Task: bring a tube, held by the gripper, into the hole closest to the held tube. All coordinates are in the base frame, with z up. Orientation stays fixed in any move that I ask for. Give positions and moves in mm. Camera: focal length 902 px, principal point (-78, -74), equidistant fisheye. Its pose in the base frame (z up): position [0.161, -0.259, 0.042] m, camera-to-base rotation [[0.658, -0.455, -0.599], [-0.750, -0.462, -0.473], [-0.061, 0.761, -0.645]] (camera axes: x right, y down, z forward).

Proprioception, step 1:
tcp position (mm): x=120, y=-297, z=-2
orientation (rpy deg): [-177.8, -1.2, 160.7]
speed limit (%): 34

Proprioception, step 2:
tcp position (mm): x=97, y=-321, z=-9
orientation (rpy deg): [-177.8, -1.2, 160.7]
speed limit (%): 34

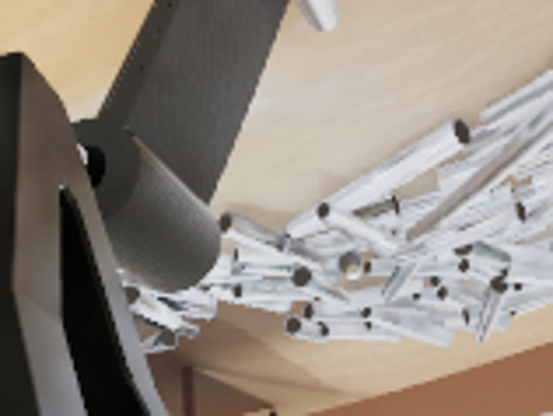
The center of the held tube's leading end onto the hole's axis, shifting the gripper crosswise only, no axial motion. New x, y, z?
x=94, y=-320, z=-13
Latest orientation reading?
[-177.8, -1.2, 160.7]
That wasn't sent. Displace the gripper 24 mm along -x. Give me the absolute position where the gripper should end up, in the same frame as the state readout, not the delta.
x=73, y=-321, z=-9
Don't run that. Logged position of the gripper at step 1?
x=120, y=-297, z=-2
